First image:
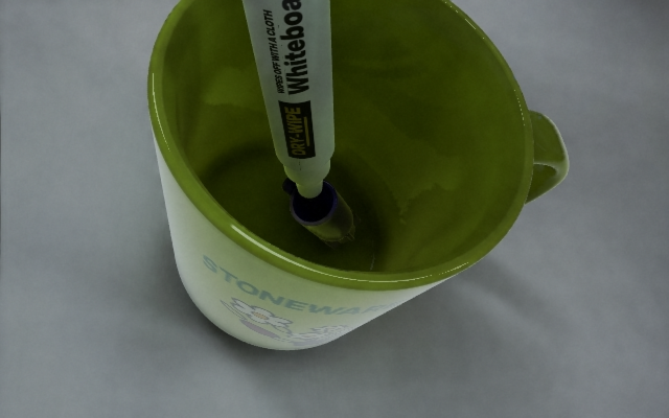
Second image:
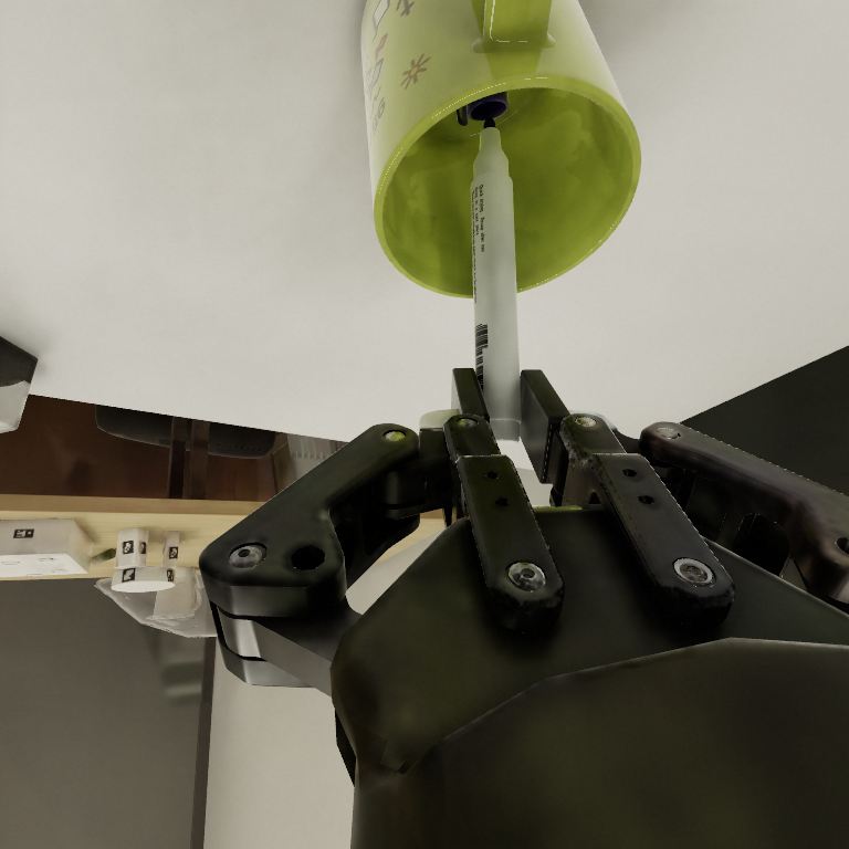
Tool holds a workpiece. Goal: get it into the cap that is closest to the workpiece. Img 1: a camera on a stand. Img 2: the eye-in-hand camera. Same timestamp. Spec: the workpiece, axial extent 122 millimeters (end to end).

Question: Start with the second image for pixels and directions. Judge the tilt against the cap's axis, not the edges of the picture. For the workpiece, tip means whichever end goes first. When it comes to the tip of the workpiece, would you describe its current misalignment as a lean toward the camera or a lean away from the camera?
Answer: Away

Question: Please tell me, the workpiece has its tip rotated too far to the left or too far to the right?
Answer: Too far to the right.

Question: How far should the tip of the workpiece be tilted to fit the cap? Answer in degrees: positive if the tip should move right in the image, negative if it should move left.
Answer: -4°

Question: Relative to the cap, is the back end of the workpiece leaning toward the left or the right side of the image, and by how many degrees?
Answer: Toward the left side, 4 degrees
